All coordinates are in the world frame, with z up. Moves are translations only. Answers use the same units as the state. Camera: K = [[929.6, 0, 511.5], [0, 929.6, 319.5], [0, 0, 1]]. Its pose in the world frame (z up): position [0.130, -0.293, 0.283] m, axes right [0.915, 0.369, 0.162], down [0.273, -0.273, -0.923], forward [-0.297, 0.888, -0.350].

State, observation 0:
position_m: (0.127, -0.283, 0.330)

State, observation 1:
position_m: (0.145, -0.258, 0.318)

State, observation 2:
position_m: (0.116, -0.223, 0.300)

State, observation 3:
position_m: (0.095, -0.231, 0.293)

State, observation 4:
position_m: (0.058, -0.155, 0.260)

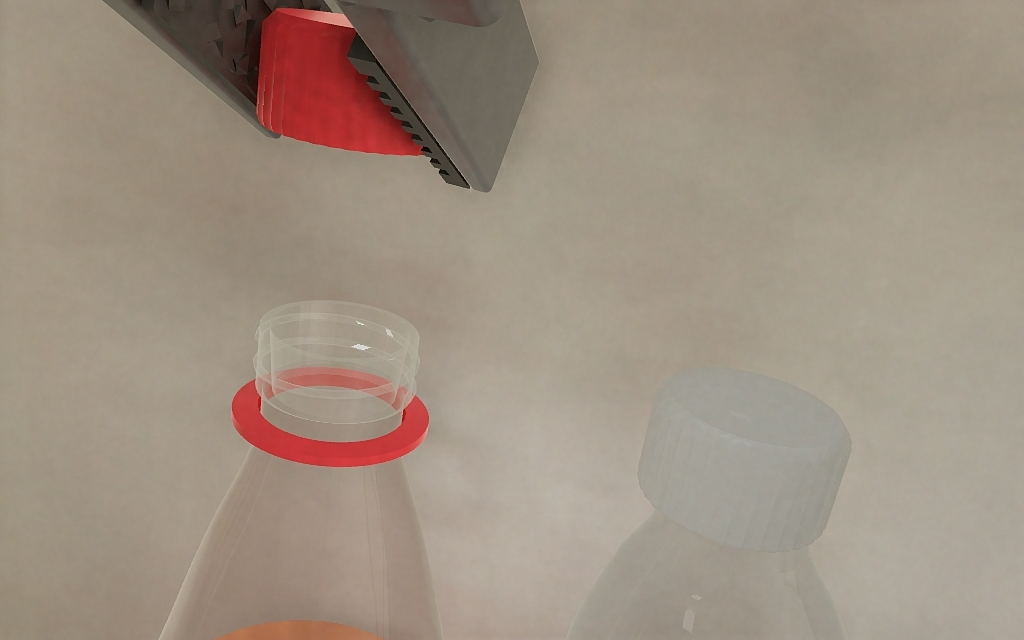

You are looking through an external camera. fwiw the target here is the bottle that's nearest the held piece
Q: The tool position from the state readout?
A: (0.058, -0.155, 0.260)
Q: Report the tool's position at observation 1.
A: (0.145, -0.258, 0.318)
